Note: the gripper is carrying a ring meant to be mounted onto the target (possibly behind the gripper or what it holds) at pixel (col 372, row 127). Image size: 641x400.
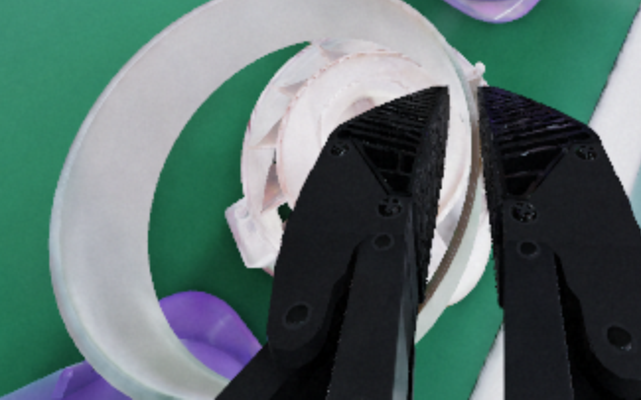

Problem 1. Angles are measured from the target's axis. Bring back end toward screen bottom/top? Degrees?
Toward screen bottom, 4°
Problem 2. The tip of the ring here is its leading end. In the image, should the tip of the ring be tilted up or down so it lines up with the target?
up
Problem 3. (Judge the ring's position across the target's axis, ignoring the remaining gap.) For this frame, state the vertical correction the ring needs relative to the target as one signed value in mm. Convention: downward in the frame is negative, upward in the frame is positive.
+23.0 mm
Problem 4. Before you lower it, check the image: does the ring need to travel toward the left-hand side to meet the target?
No
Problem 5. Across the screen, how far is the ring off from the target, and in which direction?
19.2 mm to the left
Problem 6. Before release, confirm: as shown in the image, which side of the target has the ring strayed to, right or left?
Left
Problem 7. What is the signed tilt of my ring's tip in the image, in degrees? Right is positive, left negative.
4°
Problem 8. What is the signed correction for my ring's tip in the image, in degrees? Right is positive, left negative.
-4°
